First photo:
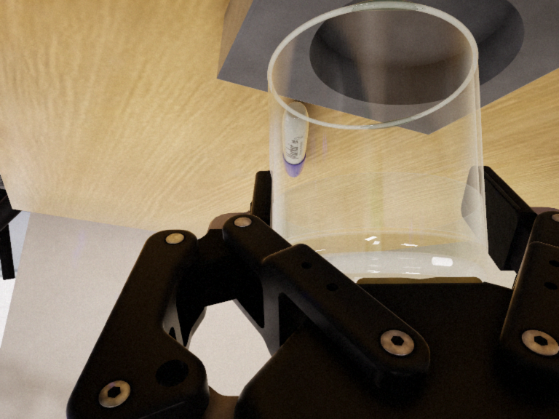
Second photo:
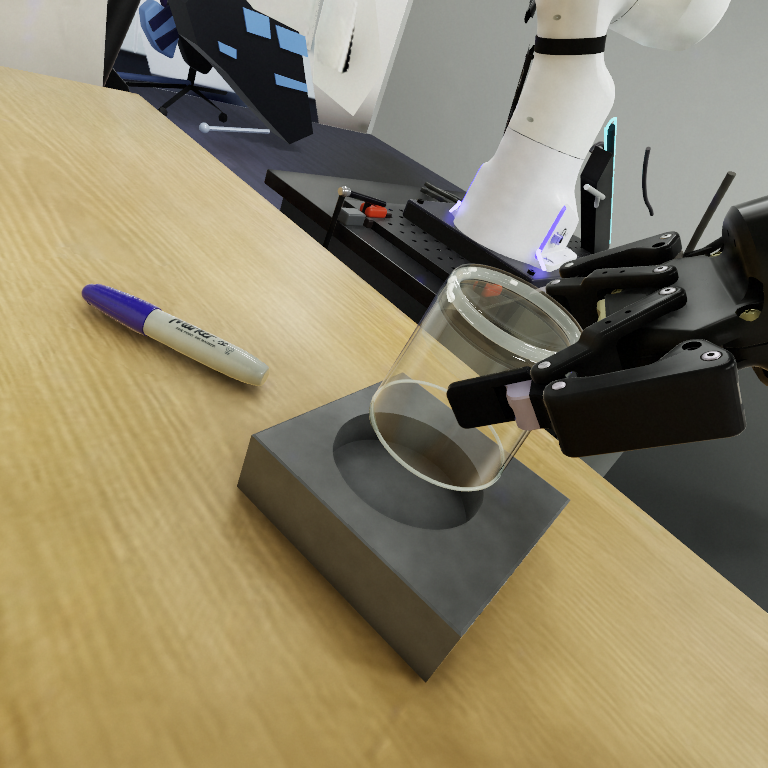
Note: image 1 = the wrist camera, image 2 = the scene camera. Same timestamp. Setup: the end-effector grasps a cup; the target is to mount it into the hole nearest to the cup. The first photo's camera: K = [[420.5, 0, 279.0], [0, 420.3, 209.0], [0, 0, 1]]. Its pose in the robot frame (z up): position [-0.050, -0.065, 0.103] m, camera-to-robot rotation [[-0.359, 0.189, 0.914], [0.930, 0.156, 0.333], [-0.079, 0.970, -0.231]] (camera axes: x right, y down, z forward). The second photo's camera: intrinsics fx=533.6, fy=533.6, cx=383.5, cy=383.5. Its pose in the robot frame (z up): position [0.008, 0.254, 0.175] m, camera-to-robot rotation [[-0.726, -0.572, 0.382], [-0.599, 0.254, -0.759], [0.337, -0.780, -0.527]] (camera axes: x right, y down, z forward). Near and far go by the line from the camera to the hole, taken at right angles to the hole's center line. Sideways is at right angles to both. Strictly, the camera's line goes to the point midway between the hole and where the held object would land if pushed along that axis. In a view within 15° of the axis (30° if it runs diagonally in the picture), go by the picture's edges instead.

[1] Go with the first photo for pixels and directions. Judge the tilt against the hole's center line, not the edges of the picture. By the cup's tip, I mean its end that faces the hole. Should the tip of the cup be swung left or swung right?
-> It should be swung right.

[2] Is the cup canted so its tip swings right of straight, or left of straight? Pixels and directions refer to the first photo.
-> Left

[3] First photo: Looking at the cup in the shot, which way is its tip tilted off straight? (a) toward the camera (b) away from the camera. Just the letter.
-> b

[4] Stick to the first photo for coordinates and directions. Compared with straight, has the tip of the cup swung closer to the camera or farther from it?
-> farther

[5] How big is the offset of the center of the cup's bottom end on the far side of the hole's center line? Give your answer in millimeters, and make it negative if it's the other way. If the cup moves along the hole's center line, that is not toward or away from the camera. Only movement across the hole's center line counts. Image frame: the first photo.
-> -10

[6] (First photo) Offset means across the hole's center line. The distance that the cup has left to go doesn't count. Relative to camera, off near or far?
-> Near
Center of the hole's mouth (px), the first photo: (410, 56)
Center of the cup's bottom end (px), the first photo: (368, 75)
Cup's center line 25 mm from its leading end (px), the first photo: (370, 130)
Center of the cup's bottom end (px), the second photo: (437, 433)
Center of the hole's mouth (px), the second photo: (409, 465)
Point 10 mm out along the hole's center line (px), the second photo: (416, 452)
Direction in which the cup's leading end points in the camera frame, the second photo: [-0.39, 0.73, 0.57]
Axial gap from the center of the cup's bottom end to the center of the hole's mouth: 14 mm
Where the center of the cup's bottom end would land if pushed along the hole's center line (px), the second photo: (427, 451)
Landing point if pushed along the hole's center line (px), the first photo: (369, 45)
